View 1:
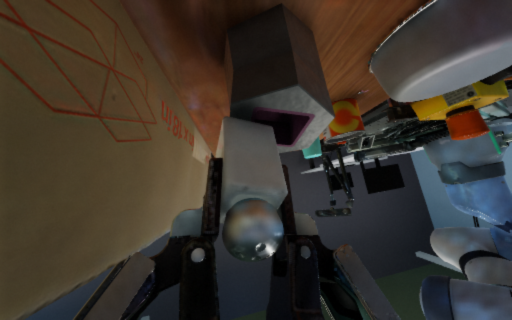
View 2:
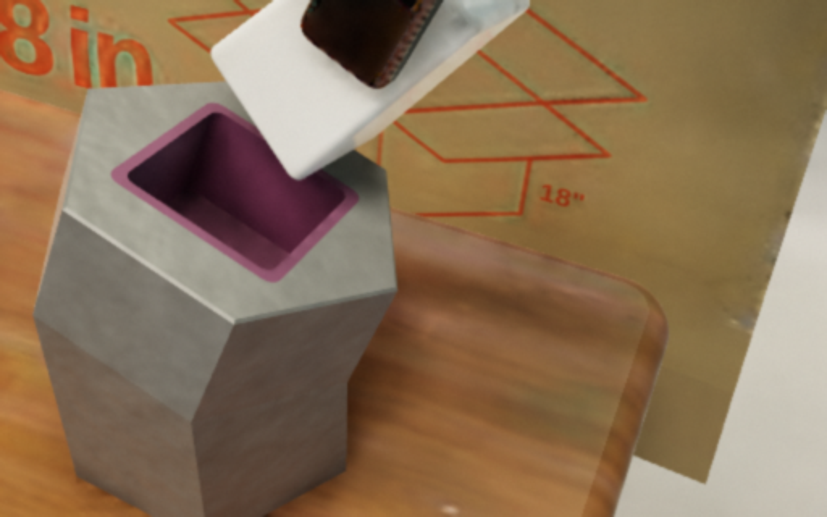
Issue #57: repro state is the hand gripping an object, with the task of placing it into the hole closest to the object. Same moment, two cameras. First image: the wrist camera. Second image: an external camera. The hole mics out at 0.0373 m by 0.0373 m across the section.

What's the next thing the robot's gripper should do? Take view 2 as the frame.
Swing the object's tail end 22° left and 10° away from the camera, pivoting on its leading end. Roll it 8° counterclockwise, as seen from its tail end. Shift the object 0.0034 m left and 0.0251 m toward the camera. Then push it straight in.
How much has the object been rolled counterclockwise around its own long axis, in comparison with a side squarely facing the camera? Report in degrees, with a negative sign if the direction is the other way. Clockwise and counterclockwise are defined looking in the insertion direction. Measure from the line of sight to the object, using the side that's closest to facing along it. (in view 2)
-8
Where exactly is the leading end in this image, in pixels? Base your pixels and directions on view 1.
(243, 141)
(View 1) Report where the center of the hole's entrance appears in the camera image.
(276, 130)
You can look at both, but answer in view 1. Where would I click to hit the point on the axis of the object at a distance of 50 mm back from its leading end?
(249, 196)
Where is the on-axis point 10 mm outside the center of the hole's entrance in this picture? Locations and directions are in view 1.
(277, 141)
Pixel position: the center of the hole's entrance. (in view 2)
(241, 186)
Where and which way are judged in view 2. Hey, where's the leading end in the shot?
(294, 96)
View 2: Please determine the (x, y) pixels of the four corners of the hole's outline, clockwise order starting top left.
(122, 176), (216, 109), (349, 195), (269, 273)
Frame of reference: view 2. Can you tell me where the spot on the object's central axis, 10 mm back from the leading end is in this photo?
(321, 75)
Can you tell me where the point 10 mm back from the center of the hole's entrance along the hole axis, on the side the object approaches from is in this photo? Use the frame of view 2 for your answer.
(255, 152)
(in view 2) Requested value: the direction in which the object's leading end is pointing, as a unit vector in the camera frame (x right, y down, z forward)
[-0.67, 0.40, 0.63]
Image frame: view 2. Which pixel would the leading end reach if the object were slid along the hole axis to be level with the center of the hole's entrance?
(280, 131)
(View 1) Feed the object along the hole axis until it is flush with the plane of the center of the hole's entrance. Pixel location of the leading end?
(243, 130)
